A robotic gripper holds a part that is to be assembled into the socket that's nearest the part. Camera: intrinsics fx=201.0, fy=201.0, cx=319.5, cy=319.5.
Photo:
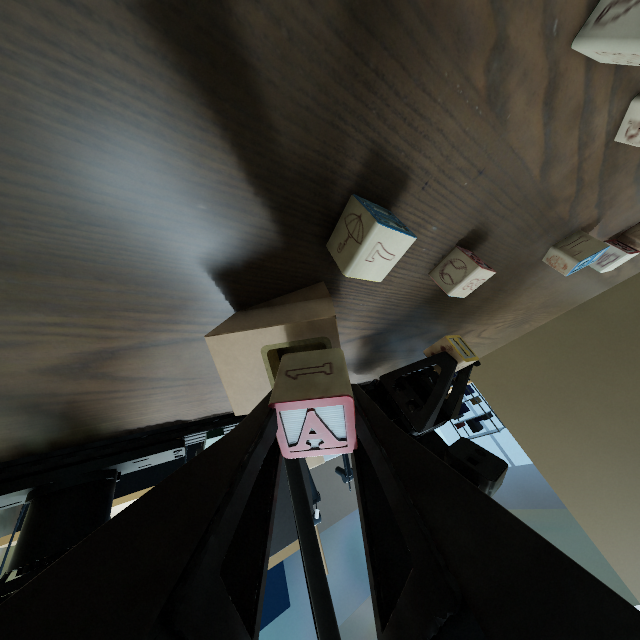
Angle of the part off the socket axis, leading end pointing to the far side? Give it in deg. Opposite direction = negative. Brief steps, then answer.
If it were straight, the part would be seen about 35° from end-on
It's seen about 39° from end-on
Its back end leans 39 - 35 = 4° to the far side, so its leading end points to the near side
So: -4
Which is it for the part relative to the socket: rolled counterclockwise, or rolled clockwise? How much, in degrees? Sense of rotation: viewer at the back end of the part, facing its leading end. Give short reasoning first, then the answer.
Across its leading end, its midline runs from (286, 378) to (345, 372)
Matched to the socket, that would run from (286, 379) to (345, 371)
So it's rolled about 2° clockwise
So: 2 deg clockwise
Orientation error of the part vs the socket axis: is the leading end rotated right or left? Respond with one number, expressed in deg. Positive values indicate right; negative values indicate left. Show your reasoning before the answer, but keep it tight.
Leading end at (315, 375)
30 mm back along its center line: (315, 429)
If it were straight, that would be at (314, 425)
The difference has a component of 1.7 px right
At about 2.75 px/mm, that's 1.7 / 2.75 = 0.6 mm
Its back end leans asin(0.6 / 30) = 1° that way, so its leading end points left
So: -1
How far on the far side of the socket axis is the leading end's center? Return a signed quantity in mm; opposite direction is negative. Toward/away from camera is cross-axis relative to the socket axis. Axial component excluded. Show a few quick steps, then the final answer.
Leading end at (315, 375), socket at (301, 371)
Gap along the axis ≈ 9.8 mm
Pushed straight in, it lands at (316, 365)
Its miss has a component of 7.8 px to the near side
Scale that way ≈ 1.57 px/mm
Offset = 7.8 / 1.57 = 5.0 mm
So: -5.0
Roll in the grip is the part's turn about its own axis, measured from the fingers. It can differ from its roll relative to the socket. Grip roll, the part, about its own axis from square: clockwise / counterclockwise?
Counterclockwise
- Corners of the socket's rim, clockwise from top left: (265, 350), (325, 341), (334, 391), (279, 399)
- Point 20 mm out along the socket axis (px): (297, 396)
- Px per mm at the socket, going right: 1.8
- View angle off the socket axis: 34 deg
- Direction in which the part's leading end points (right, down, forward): [-0.01, -0.40, 0.92]
